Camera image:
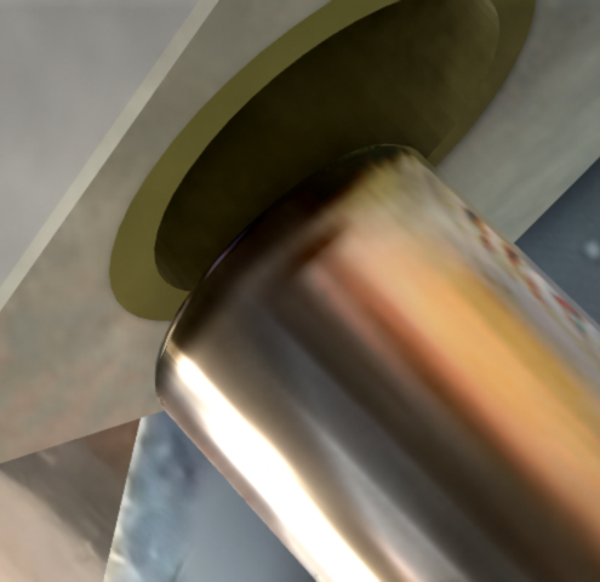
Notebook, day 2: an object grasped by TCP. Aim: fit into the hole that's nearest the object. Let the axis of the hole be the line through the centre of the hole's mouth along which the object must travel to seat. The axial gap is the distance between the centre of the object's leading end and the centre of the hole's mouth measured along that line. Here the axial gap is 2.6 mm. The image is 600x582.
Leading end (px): (289, 275)

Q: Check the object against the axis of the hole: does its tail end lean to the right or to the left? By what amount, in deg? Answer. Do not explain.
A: Right, 7°

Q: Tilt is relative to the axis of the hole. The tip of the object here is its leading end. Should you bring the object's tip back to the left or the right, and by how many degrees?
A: The right, 7°
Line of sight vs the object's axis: 71°
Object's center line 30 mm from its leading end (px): (575, 563)
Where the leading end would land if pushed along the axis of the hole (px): (269, 250)
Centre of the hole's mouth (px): (335, 153)
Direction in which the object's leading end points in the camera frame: [-0.70, -0.67, 0.24]

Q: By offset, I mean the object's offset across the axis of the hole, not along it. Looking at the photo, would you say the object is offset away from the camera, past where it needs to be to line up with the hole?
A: Yes
